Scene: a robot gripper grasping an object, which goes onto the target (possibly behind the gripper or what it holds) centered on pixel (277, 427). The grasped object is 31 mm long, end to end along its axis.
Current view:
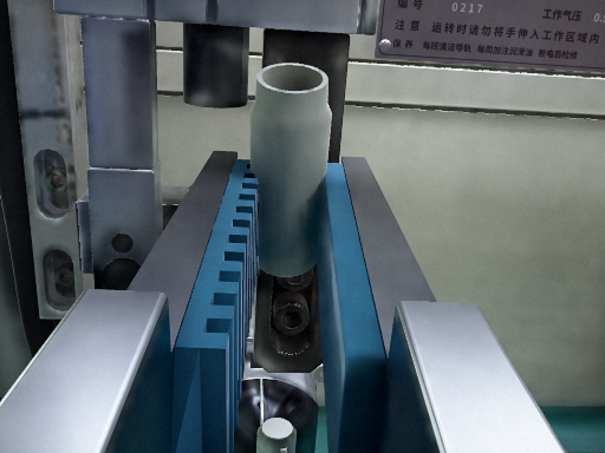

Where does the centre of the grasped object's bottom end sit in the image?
[284, 255]
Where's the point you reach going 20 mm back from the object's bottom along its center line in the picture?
[289, 148]
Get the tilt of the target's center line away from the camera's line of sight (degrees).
51
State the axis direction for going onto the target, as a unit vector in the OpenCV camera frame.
[-0.07, 0.94, 0.34]
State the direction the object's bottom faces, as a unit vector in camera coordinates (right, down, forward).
[-0.05, 0.78, 0.62]
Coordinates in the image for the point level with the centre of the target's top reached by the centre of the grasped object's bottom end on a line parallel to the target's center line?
[273, 438]
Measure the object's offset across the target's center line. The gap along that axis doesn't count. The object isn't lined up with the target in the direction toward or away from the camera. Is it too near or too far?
Too near
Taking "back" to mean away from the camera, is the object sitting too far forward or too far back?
too far forward
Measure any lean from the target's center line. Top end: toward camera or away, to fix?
away
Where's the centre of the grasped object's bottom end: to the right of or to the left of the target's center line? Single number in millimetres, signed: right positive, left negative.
-0.5
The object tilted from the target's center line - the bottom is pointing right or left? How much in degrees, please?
1° right
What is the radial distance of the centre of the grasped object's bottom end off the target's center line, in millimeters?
2.9
